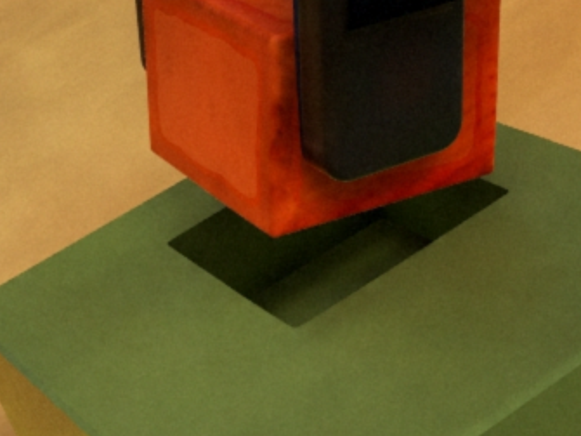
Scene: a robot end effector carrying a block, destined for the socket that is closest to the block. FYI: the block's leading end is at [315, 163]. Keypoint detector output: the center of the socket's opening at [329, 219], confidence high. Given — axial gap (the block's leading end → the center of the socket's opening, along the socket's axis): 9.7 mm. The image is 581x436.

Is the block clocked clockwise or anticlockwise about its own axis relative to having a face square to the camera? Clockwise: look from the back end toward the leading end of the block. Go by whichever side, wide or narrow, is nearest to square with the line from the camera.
anticlockwise
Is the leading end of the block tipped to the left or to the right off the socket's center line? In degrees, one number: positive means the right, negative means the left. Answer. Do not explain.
-15
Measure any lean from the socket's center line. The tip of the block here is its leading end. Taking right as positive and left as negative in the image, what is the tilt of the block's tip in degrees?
-15°
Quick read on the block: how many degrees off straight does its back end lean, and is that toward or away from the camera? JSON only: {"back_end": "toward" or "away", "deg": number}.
{"back_end": "away", "deg": 3}
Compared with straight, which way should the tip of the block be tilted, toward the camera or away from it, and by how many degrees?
Away from the camera, 3°
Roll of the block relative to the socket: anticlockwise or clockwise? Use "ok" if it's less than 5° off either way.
ok
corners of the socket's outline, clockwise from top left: [160, 244], [356, 128], [513, 191], [295, 329]
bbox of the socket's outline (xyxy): [160, 128, 513, 329]
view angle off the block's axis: 67°
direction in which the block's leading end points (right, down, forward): [0.04, 0.88, 0.47]
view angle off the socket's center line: 61°
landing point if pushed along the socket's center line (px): [332, 218]
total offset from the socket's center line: 0.5 mm
